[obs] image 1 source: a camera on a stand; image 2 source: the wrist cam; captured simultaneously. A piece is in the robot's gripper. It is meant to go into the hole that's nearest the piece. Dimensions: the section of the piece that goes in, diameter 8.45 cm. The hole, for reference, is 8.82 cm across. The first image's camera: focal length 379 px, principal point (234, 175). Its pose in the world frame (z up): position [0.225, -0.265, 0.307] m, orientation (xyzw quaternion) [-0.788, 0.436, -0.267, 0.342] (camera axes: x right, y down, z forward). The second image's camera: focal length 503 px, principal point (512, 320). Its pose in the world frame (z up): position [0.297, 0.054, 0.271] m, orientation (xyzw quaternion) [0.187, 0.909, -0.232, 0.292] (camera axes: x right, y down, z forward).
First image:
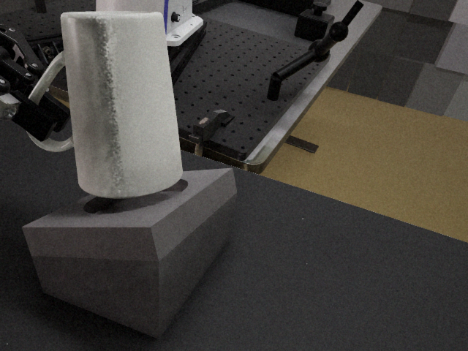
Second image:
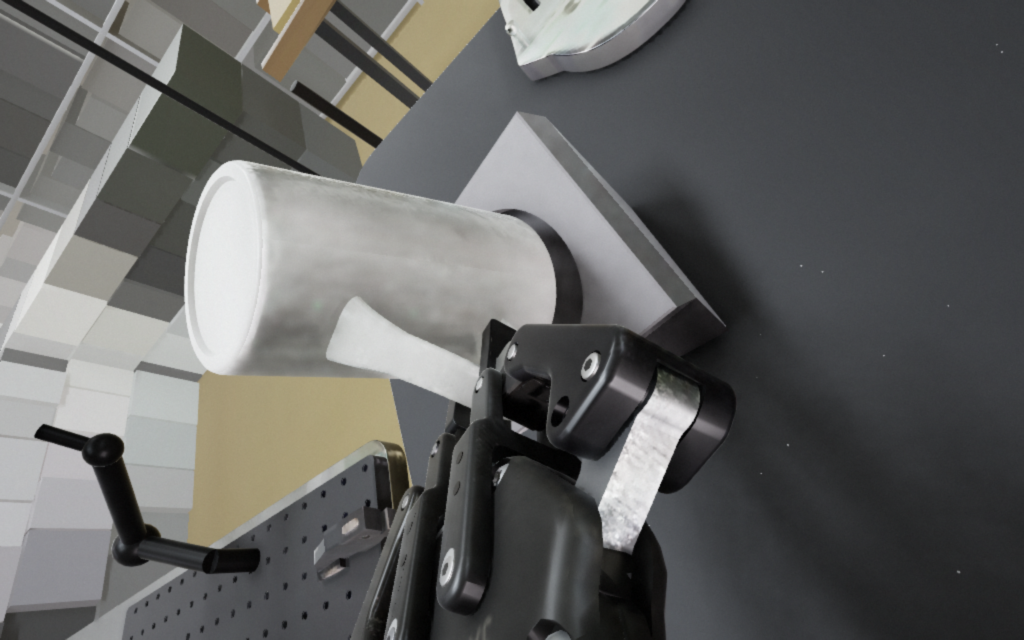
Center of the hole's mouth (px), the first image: (137, 194)
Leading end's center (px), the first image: (132, 175)
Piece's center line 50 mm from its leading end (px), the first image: (125, 118)
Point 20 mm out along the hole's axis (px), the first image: (131, 171)
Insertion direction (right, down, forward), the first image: [0.17, 0.95, 0.25]
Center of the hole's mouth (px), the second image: (510, 292)
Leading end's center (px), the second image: (491, 297)
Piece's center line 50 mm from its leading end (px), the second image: (410, 288)
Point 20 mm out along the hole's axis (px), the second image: (486, 299)
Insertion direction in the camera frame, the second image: [0.61, -0.20, 0.76]
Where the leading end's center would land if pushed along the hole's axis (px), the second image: (511, 292)
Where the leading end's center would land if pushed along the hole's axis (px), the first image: (136, 194)
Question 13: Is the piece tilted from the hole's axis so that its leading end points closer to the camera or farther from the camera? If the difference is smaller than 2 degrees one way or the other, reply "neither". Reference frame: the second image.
neither
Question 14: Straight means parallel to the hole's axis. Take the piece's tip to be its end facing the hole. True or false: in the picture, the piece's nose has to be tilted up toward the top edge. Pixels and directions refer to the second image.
True
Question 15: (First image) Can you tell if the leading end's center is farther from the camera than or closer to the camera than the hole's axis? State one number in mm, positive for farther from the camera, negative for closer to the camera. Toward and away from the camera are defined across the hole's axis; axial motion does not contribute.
-0.2
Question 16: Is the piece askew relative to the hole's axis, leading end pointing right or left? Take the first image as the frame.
Left
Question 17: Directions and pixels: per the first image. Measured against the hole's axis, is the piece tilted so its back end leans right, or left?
Right
